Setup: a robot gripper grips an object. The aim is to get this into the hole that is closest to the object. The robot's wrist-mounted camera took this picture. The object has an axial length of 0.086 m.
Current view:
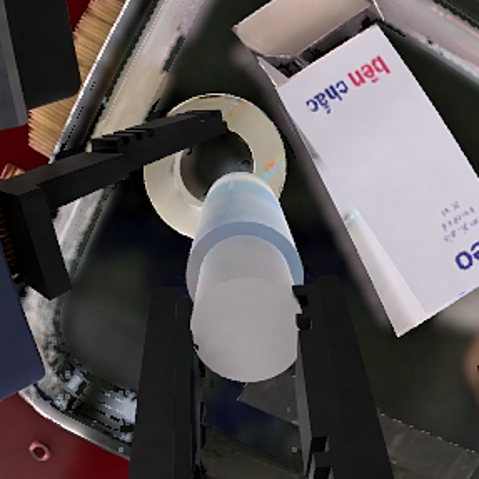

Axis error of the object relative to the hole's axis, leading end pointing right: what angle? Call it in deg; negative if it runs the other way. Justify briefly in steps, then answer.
Leading end at (241, 207)
50 mm back along its center line: (243, 257)
If it were straight, that would be at (241, 236)
The difference has a component of 1.8 px right
At about 4.91 px/mm, that's 1.8 / 4.91 = 0.4 mm
Its tail end leans asin(0.4 / 50) = 0° that way
=> 0

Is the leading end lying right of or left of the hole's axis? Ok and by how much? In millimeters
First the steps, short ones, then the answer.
Leading end at (241, 207), hole at (214, 167)
Gap along the axis ≈ 20.0 mm
Pushed straight in, it lands at (241, 200)
Its miss has a component of 26.8 px right
Scale that way ≈ 3.04 px/mm
Offset = 26.8 / 3.04 = 8.8 mm
=> 8.8 mm right

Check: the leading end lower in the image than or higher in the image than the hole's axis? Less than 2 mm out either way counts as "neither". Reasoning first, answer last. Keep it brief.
Leading end at (241, 207), hole at (214, 167)
Gap along the axis ≈ 20.0 mm
Pushed straight in, it lands at (241, 200)
Its miss has a component of 32.4 px down in the image
Scale that way ≈ 3.02 px/mm
Offset = 32.4 / 3.02 = 10.7 mm
=> Lower

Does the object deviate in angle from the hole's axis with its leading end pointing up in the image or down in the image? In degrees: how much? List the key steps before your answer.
Leading end at (241, 207)
50 mm back along its center line: (243, 257)
If it were straight, that would be at (241, 236)
The difference has a component of 21.3 px down in the image
At about 4.82 px/mm, that's 21.3 / 4.82 = 4.4 mm
Its tail end leans asin(4.4 / 50) = 5° that way, so its leading end points up in the image
=> 5 degrees up
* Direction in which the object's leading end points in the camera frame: [-0.03, -0.31, 0.95]
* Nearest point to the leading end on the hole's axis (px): (210, 171)
